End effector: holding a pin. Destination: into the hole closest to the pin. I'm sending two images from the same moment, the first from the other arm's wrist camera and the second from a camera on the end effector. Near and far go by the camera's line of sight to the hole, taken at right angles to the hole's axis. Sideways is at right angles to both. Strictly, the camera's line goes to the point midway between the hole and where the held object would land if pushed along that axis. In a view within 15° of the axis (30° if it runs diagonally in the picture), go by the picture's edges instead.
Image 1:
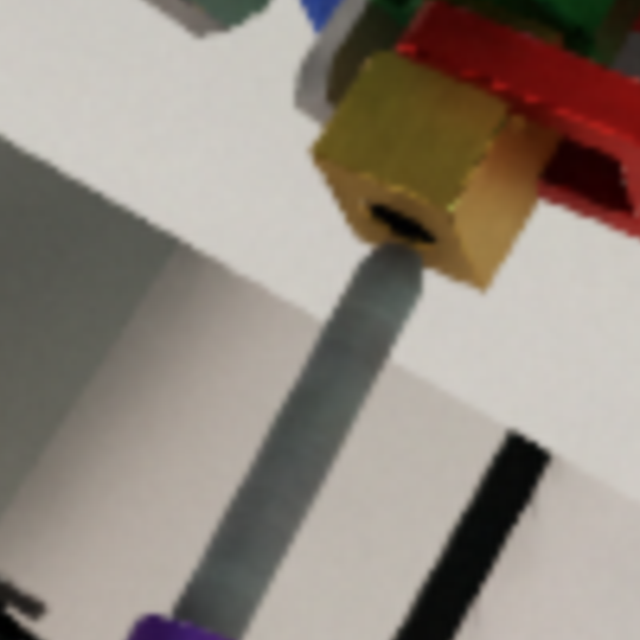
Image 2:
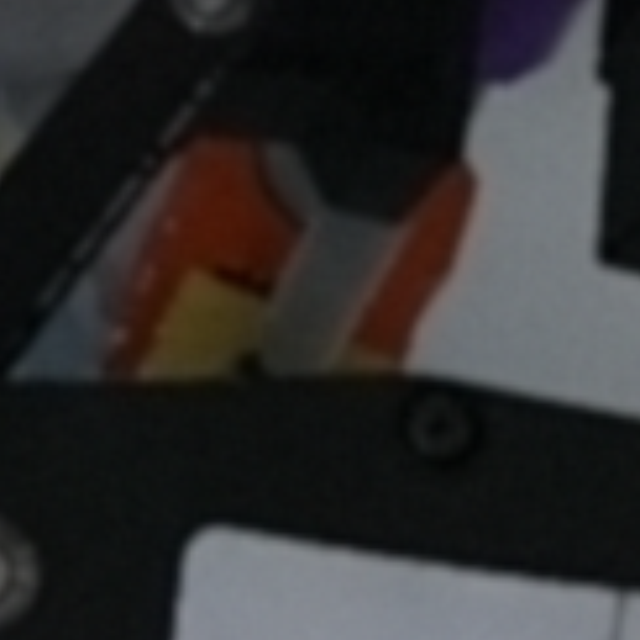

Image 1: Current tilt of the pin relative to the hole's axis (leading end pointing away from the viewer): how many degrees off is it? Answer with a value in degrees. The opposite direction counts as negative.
+2
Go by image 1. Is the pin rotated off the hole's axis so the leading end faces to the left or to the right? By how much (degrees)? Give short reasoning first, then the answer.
Leading end at (404, 251)
50 mm back along its center line: (210, 620)
If it were straight, that would be at (187, 613)
The difference has a component of 23.5 px to the right
At about 9.57 px/mm, that's 23.5 / 9.57 = 2.5 mm
Its tail end leans asin(2.5 / 50) = 3° that way, so its leading end points to the left
Answer: left, 3°
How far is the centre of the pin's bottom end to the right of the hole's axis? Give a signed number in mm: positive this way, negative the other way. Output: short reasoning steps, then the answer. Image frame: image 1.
Leading end at (404, 251), hole at (400, 225)
Gap along the axis ≈ 2.9 mm
Pushed straight in, it lands at (416, 232)
Its miss has a component of 16.9 px to the right
Scale that way ≈ 8.77 px/mm
Offset = 16.9 / 8.77 = 1.9 mm
Answer: +1.9
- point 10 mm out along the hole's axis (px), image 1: (359, 292)
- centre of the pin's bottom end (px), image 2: (286, 359)
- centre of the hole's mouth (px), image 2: (271, 389)
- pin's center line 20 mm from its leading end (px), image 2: (347, 247)
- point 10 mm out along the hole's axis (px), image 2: (300, 343)
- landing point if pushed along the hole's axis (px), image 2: (277, 372)
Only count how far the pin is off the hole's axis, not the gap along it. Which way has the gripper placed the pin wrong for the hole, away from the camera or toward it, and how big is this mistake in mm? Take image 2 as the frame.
Away from the camera, 2.0 mm.
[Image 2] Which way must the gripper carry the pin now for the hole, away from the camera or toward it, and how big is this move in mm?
Toward the camera, 2.0 mm.
